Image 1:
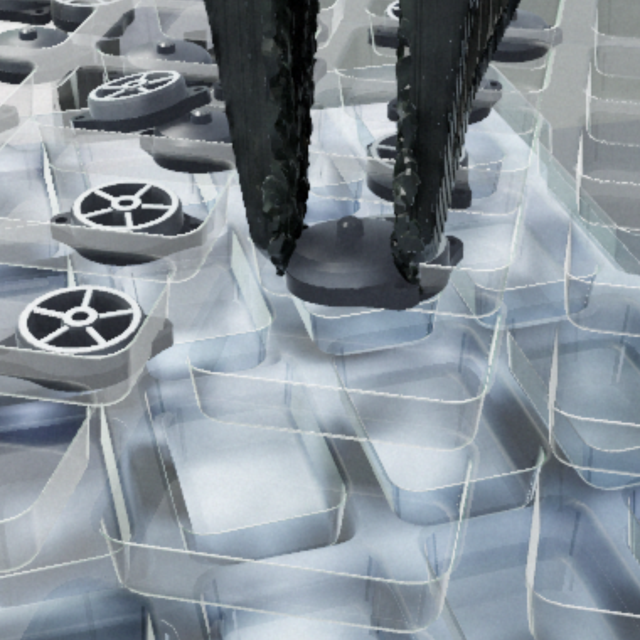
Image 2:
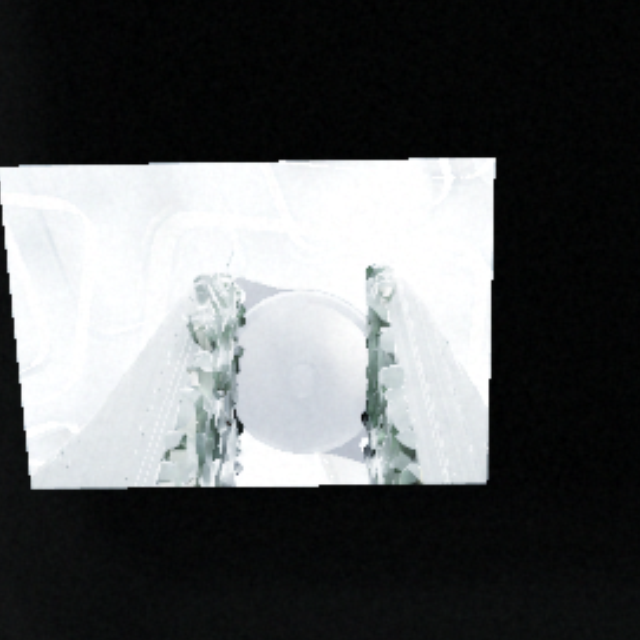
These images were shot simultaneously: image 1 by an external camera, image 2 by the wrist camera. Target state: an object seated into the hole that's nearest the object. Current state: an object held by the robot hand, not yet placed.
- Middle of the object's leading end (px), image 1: [353, 278]
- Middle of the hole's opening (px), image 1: [347, 329]
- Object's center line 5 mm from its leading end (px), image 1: [351, 245]
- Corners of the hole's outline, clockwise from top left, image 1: [229, 264], [505, 294], [485, 403], [174, 366]
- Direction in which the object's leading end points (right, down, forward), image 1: [0.05, 0.91, 0.42]
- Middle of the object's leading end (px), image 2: [303, 367]
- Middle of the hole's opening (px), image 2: [310, 329]
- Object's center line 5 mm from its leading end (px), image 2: [302, 375]
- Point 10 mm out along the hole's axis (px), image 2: [303, 329]
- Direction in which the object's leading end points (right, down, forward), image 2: [0.00, -0.09, 1.00]
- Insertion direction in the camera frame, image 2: [0.08, 0.05, 1.00]
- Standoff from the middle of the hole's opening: 6 mm
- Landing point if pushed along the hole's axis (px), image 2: [307, 365]
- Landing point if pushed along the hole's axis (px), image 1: [353, 311]
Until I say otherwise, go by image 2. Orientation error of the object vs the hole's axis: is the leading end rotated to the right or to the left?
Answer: Left
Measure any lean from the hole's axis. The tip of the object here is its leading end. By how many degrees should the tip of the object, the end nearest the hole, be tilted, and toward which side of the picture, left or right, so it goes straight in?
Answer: 4° to the right
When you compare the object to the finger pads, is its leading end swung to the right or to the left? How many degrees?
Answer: Left, 1 deg
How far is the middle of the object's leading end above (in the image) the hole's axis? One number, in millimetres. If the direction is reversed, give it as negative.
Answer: -4
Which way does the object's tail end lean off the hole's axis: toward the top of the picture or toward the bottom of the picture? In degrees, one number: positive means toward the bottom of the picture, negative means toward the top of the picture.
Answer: 8
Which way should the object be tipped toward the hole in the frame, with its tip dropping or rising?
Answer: dropping
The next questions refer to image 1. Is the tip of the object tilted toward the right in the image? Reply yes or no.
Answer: yes
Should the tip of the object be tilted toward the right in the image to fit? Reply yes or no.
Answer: no
